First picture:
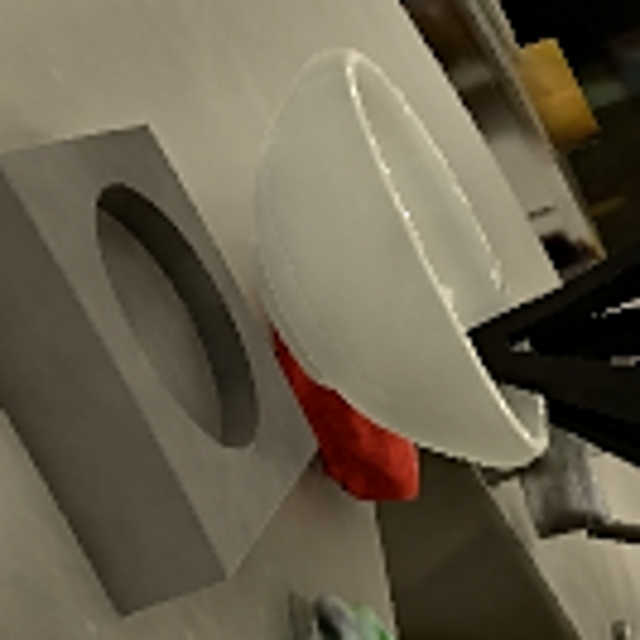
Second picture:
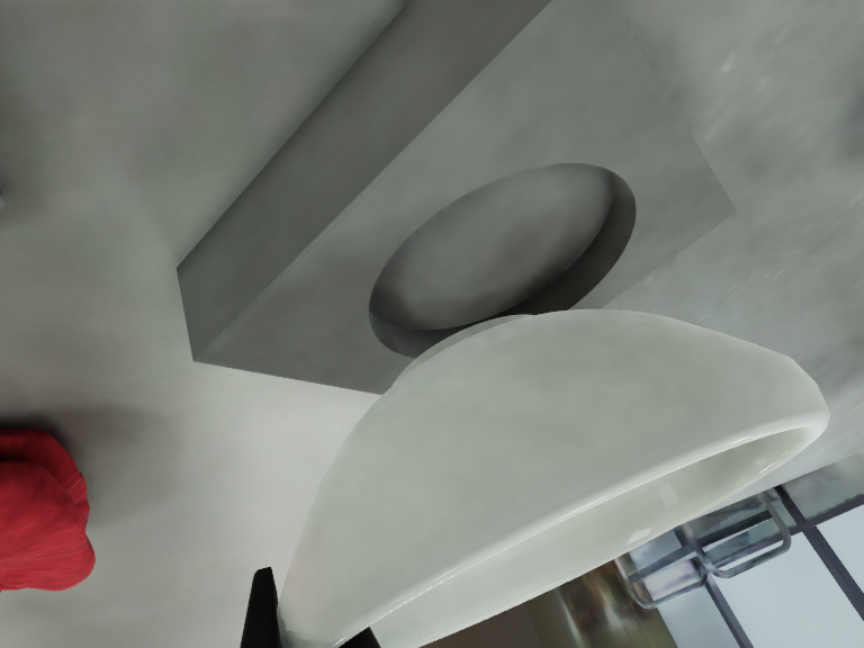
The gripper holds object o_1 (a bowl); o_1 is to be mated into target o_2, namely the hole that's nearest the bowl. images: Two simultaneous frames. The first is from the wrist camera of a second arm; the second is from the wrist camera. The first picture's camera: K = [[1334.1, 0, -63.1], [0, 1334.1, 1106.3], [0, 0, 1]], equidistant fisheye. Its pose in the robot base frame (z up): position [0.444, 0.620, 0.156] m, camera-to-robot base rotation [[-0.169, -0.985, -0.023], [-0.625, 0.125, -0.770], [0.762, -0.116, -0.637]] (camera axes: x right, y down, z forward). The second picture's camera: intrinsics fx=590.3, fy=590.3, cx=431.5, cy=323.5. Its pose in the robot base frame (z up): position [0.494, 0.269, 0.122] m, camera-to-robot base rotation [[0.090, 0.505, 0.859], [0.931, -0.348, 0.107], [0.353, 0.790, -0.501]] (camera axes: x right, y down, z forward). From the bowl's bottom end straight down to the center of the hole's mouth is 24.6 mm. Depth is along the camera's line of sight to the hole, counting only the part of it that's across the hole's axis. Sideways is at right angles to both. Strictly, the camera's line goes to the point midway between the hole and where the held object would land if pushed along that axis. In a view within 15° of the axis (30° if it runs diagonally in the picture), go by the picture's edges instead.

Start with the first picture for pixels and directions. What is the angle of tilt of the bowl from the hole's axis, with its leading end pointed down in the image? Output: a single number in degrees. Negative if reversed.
1

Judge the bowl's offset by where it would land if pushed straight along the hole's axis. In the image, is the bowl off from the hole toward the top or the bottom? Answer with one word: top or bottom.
bottom

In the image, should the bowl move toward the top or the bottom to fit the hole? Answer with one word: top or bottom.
top

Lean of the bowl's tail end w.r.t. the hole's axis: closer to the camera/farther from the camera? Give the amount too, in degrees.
Closer, 1 deg

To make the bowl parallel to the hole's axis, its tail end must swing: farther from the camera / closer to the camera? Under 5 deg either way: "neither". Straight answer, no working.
neither

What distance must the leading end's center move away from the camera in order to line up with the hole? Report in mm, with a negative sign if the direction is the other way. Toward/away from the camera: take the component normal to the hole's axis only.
-17

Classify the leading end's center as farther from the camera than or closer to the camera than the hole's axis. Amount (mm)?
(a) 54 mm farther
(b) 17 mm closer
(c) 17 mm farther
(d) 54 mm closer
c

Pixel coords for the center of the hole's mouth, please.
x=182, y=314

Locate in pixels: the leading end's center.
x=294, y=310

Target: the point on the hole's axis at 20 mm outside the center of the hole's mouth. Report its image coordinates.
x=246, y=286

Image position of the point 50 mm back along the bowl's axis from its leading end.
x=455, y=246

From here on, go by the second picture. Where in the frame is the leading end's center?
x=473, y=371

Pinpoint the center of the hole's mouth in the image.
x=505, y=277

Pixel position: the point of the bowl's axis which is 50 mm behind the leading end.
x=566, y=556

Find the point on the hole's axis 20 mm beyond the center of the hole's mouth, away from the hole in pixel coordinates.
x=535, y=332

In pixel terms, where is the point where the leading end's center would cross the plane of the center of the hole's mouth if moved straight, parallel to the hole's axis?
x=440, y=300

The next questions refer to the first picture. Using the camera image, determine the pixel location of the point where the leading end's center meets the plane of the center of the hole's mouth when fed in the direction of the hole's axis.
x=218, y=341
